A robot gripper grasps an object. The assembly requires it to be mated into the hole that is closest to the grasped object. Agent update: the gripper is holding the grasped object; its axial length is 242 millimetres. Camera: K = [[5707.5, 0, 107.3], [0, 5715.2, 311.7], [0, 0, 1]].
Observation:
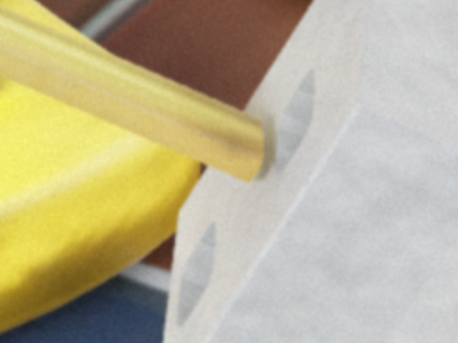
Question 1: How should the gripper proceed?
Swing the object's rear end 6 deg to the far side, pivoting on its leading end. Shift the object 5 mm toward the top of the picture and 5 mm to the near side. Then slide it straight in.
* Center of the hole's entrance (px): [295, 121]
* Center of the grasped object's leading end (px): [253, 150]
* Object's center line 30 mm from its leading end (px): [37, 57]
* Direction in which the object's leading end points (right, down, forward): [0.88, 0.37, 0.31]
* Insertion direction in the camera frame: [0.89, 0.40, 0.21]
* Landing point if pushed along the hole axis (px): [268, 157]
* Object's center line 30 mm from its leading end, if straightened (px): [34, 49]
